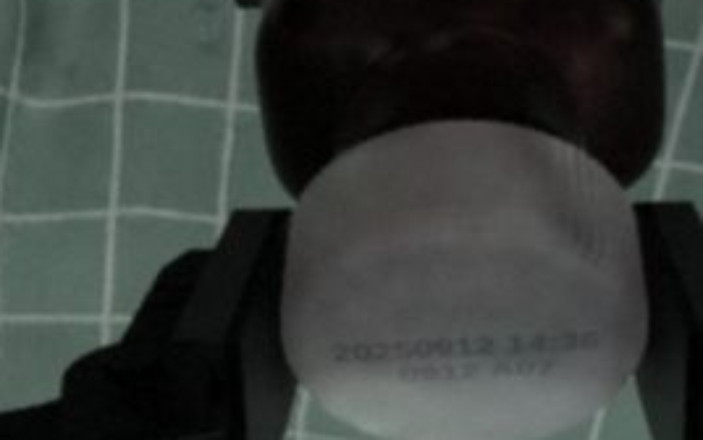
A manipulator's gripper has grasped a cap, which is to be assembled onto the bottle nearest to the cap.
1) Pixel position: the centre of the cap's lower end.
[462, 244]

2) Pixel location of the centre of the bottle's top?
[463, 222]

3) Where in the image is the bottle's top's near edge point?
[461, 101]

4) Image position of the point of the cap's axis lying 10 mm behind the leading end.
[464, 311]

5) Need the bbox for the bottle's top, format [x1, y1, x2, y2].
[327, 102, 598, 330]

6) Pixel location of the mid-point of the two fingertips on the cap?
[464, 298]

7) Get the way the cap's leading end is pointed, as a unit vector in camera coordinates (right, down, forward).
[-0.01, -0.65, 0.76]

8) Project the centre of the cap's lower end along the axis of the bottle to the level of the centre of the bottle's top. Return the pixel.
[462, 202]

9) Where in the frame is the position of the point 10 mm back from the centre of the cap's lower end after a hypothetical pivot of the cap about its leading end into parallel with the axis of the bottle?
[463, 295]

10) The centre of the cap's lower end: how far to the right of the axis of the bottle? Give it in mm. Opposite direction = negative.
-0.1

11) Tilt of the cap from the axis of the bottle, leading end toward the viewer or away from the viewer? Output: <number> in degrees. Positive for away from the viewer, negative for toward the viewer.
-14

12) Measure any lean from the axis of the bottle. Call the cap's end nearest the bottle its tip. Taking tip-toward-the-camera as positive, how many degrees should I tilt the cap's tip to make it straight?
-14 degrees

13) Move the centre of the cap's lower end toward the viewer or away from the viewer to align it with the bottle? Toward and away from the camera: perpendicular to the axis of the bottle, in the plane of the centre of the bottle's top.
away

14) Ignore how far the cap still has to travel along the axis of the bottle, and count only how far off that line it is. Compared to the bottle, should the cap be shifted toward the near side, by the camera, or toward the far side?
Toward the far side, 2.9 mm.

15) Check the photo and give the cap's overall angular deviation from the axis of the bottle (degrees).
14°
